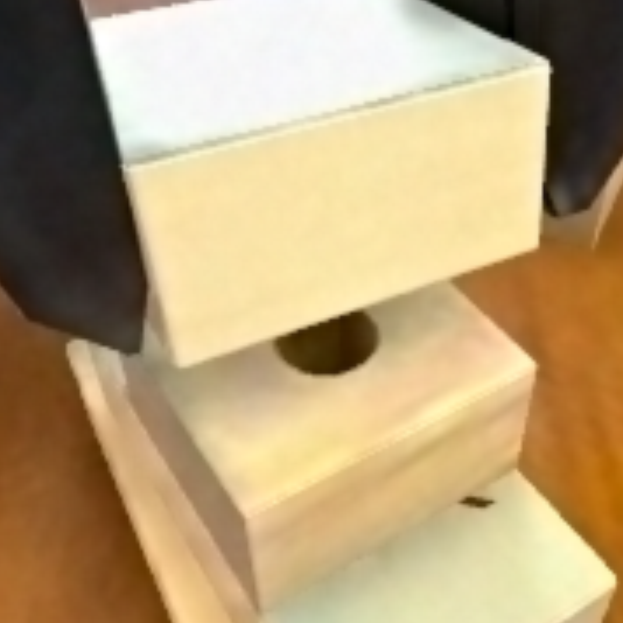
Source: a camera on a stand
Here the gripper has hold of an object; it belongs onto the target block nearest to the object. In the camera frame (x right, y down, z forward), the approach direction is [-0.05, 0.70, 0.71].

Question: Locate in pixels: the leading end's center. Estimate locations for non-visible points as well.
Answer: [297, 224]
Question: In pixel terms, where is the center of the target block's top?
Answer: [318, 333]
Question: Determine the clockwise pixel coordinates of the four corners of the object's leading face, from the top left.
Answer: [78, 201], [375, 126], [542, 249], [175, 374]
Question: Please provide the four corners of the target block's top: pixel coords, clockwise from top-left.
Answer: [101, 304], [370, 205], [542, 364], [242, 519]
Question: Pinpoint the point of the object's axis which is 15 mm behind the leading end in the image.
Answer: [274, 50]
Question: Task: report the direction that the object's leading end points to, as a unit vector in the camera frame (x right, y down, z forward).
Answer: [0.03, 0.79, 0.61]
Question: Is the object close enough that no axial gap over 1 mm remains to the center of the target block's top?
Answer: no
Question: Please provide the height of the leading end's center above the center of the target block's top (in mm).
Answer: 11.0 mm
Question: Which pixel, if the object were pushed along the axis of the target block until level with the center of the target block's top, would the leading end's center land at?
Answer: [303, 317]
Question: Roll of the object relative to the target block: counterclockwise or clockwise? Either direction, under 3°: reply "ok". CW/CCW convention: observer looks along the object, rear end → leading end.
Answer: clockwise
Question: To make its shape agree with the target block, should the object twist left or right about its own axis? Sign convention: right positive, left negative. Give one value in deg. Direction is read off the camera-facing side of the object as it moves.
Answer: 6
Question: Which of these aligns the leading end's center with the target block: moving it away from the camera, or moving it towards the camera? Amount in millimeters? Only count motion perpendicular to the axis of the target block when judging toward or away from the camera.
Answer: towards, 2.4 mm
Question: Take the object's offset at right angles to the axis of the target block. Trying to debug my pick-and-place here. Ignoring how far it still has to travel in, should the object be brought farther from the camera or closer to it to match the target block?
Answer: Closer
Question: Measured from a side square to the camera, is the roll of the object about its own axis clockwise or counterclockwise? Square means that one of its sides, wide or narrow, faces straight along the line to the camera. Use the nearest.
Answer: counterclockwise
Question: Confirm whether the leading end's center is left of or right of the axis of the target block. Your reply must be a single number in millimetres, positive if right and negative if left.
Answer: -1.3
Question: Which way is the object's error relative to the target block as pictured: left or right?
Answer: Left
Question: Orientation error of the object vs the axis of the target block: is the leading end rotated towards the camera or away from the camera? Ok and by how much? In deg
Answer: towards, 8°
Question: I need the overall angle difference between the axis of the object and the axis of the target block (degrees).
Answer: 9°
